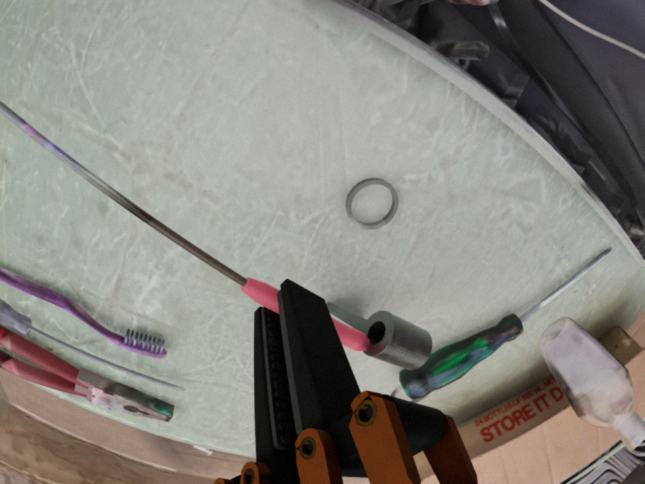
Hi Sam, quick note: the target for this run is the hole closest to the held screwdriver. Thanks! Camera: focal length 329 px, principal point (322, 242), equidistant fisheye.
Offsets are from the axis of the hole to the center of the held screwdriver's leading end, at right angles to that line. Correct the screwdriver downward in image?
No
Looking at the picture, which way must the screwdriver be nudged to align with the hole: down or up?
Up
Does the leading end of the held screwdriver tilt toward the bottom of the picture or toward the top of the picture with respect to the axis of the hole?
Down
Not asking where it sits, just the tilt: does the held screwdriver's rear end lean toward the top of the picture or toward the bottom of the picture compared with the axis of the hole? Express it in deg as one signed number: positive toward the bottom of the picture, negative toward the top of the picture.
-4
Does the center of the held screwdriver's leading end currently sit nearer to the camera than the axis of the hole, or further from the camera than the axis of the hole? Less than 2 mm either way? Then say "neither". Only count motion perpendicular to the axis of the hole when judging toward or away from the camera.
Further
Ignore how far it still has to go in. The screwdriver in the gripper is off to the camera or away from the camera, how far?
Away from the camera, 3.3 mm.
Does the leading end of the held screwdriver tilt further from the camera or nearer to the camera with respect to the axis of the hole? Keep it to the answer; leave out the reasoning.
Further
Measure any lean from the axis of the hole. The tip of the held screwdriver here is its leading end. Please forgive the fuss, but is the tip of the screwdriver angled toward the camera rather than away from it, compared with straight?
No
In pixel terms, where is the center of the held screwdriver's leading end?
(364, 344)
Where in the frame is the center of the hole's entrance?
(376, 332)
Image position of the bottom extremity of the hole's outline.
(371, 344)
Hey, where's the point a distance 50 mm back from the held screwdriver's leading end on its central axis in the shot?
(289, 305)
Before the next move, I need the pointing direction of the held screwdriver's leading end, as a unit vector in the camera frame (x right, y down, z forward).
[0.71, 0.51, 0.48]
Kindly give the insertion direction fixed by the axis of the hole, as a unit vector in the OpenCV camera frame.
[0.78, 0.46, 0.42]
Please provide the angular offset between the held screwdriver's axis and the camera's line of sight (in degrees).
46°
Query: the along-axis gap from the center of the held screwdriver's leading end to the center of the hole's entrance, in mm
1.0 mm
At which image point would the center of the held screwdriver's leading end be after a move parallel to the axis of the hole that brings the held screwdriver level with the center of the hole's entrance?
(366, 345)
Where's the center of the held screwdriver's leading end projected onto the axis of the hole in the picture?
(374, 332)
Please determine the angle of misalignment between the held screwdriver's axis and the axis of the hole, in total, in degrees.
6°
